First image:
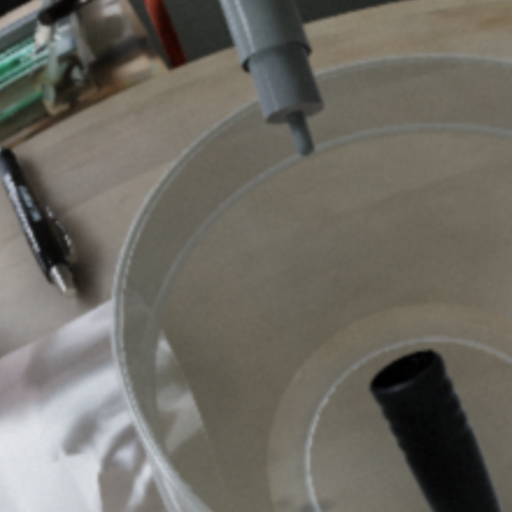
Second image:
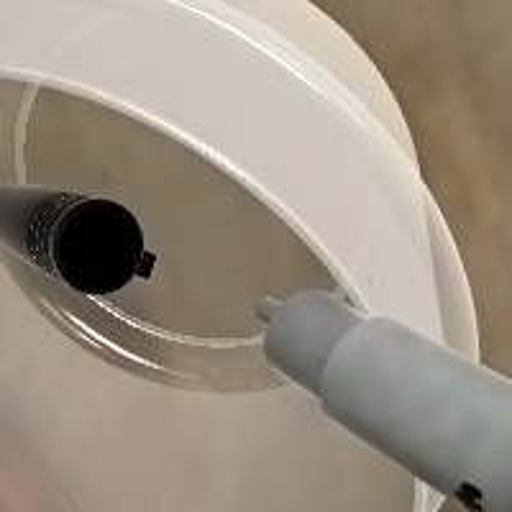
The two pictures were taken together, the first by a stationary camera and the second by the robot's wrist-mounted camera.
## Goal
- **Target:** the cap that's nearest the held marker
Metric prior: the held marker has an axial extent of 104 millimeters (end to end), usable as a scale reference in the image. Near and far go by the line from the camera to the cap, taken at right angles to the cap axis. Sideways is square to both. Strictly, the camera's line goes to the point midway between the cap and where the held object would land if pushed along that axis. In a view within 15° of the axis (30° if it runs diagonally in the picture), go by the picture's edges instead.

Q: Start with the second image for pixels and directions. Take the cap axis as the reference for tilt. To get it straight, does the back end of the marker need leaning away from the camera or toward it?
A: Toward the camera
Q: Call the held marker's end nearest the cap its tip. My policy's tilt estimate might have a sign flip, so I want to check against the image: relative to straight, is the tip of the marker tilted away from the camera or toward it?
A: The tip is tilted toward the camera.
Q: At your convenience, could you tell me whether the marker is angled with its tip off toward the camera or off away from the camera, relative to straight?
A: Toward
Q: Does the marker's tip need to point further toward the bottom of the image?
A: Yes
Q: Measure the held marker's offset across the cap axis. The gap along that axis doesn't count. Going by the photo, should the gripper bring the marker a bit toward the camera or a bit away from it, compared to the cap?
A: A bit toward the camera, 5 mm.
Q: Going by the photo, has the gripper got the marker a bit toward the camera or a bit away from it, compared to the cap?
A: A bit away from the camera, 5 mm.
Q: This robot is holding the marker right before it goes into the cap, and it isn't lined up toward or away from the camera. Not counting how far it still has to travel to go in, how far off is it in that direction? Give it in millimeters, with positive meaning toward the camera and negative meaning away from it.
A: -5 mm
